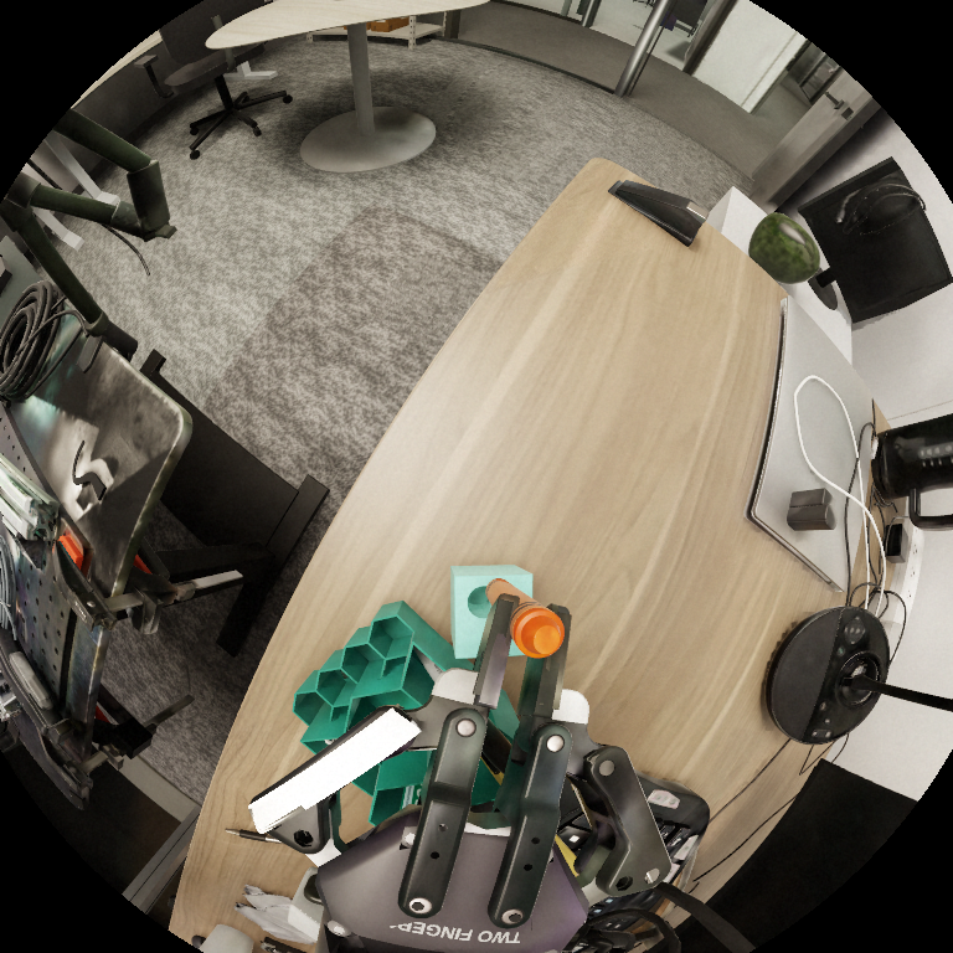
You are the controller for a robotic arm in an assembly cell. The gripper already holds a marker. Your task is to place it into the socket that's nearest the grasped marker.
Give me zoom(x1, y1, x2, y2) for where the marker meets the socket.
zoom(430, 510, 560, 640)
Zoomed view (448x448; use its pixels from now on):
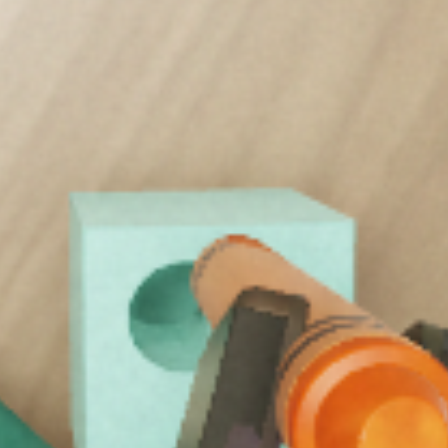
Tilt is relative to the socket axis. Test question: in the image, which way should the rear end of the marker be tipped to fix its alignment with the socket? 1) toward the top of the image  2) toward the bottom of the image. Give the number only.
2
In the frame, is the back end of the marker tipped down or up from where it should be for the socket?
up
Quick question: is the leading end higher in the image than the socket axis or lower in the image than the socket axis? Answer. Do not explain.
Higher
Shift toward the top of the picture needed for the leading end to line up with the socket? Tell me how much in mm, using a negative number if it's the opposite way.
-7.0
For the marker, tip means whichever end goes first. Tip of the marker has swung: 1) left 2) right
2
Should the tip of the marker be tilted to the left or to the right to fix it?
The tip should be tilted to the left.
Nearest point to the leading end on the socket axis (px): (188, 320)
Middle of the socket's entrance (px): (186, 317)
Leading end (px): (235, 277)
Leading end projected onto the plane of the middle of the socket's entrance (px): (233, 274)
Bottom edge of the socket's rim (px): (186, 372)
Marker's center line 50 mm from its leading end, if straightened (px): (303, 346)
